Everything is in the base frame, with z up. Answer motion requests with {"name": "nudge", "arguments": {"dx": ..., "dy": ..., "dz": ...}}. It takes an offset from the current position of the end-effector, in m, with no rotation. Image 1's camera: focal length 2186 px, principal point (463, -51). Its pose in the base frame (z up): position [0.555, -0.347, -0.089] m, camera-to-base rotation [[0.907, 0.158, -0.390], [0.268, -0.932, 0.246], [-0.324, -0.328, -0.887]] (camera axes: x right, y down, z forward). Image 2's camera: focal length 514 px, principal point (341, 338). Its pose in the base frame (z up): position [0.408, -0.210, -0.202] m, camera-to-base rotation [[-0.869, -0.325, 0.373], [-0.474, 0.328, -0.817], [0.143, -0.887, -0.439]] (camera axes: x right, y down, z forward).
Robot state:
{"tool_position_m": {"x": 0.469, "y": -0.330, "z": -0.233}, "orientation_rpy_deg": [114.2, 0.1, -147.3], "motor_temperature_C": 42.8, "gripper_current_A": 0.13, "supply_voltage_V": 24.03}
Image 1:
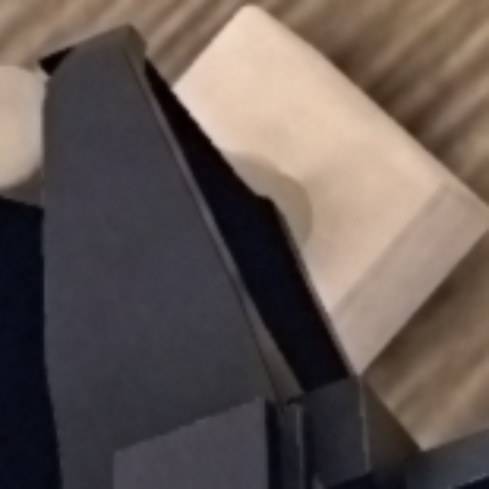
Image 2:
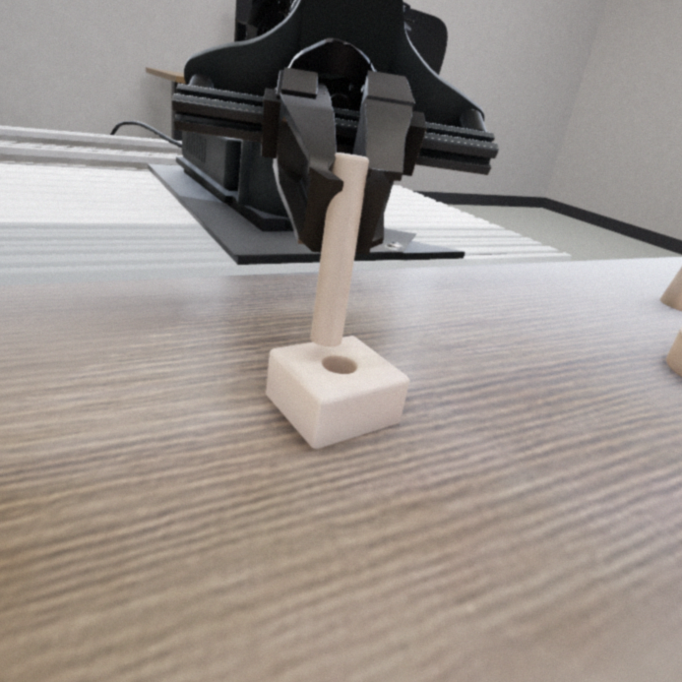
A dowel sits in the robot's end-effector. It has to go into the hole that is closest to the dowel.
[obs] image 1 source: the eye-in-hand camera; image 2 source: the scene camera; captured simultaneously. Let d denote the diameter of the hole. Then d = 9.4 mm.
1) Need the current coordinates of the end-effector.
{"x": 0.469, "y": -0.330, "z": -0.233}
